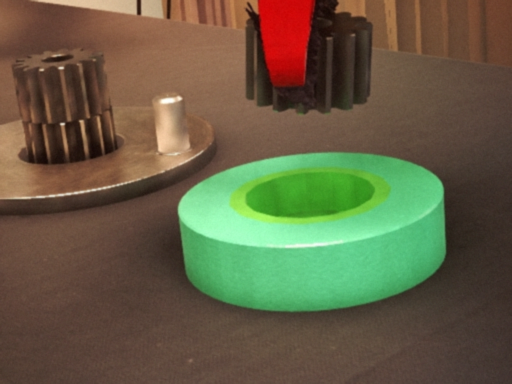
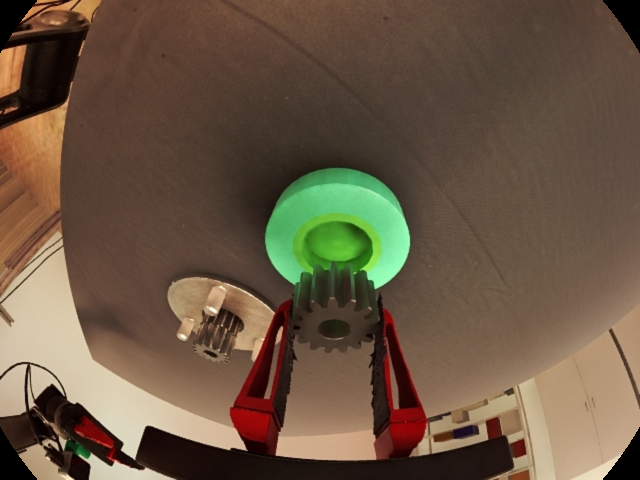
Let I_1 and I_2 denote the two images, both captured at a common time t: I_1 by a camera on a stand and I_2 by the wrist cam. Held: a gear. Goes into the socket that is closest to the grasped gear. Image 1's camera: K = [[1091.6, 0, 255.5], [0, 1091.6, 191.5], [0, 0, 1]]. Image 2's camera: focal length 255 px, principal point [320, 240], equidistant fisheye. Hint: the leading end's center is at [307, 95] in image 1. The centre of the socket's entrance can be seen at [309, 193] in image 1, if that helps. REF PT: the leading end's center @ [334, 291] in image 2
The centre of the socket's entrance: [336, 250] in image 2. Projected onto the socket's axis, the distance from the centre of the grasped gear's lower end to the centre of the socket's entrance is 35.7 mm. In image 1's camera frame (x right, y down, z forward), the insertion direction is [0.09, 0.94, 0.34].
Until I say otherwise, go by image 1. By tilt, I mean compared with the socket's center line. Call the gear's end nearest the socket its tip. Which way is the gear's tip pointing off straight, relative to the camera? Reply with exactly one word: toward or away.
away

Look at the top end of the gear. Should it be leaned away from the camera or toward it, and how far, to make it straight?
Away from the camera, 2 degrees

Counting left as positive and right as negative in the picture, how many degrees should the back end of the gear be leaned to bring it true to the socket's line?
5°

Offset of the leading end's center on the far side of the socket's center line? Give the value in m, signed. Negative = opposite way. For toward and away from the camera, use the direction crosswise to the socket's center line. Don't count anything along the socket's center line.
0.000

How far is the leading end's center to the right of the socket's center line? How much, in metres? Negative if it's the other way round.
0.002
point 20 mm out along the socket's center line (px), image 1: [305, 139]
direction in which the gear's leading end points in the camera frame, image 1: [0.00, 0.93, 0.38]
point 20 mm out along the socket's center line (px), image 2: [335, 273]
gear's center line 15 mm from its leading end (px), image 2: [334, 313]
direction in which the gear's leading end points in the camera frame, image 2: [0.05, -0.54, 0.84]
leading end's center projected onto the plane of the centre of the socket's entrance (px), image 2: [337, 248]
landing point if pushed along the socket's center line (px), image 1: [315, 193]
